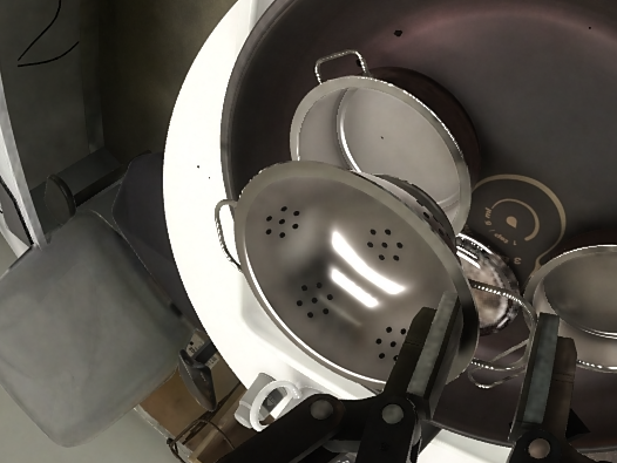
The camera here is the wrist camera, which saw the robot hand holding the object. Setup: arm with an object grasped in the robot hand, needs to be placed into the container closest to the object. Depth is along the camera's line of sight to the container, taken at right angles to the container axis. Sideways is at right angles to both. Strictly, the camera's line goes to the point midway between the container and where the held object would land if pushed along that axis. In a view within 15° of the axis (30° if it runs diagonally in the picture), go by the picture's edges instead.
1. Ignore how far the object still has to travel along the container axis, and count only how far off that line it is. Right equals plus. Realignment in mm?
-25 mm

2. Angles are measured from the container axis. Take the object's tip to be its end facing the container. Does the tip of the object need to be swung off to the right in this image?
No.

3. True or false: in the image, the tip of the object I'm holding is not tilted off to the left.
True

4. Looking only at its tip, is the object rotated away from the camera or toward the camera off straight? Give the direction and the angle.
Away from the camera, 5°

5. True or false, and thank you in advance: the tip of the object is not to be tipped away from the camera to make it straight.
True

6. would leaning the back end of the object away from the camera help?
yes
